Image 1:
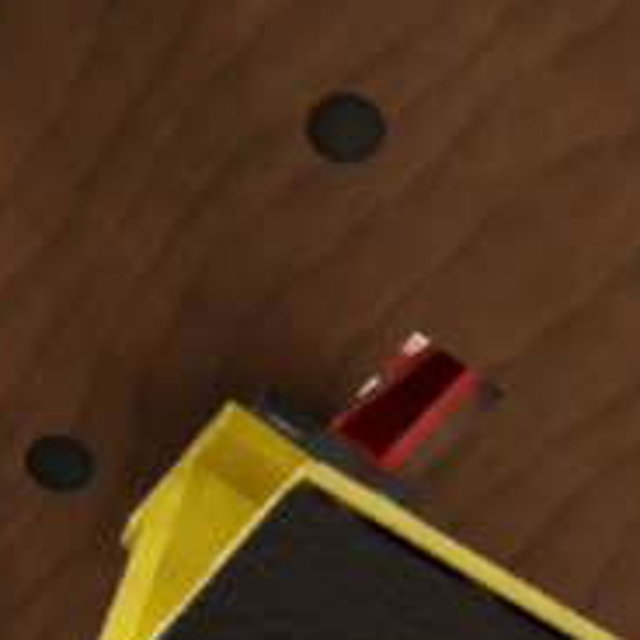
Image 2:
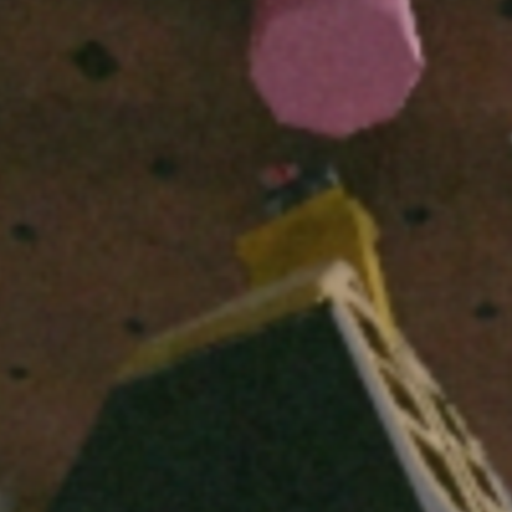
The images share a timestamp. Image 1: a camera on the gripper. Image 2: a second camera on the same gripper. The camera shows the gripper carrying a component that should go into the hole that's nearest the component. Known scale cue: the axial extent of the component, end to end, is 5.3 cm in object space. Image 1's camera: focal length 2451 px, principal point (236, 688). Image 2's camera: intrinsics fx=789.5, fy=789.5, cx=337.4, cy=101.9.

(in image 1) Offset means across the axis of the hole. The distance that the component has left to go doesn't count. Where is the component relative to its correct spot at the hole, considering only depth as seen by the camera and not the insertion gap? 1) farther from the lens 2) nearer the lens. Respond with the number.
1

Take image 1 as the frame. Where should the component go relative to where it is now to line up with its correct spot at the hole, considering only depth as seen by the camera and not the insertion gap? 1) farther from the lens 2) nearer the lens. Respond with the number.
2

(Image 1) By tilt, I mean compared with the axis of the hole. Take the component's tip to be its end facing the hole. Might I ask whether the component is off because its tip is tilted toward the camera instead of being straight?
No

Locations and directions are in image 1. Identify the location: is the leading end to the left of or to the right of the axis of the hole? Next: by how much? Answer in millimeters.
5.1 mm left

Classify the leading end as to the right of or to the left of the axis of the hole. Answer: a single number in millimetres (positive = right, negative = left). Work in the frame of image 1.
-5.1

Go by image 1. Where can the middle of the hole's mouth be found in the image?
(392, 432)

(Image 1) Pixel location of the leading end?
(329, 454)

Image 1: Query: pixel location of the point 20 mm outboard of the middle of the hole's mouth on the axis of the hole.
(385, 583)

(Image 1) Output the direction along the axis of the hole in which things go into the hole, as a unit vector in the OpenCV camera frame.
[0.08, -0.66, 0.75]

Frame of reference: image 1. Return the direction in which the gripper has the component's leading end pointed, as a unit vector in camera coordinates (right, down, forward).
[0.16, -0.57, 0.80]

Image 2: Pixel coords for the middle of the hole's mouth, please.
(294, 192)

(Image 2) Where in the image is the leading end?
(299, 182)

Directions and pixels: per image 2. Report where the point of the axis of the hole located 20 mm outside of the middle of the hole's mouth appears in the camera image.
(290, 262)

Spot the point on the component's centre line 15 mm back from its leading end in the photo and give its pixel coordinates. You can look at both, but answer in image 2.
(306, 232)

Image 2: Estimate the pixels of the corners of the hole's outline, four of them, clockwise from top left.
(254, 173), (289, 157), (332, 210), (298, 224)

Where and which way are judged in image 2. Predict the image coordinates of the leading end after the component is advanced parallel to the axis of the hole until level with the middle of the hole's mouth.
(299, 175)

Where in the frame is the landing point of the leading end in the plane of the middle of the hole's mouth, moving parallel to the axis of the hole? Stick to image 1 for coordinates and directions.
(330, 438)
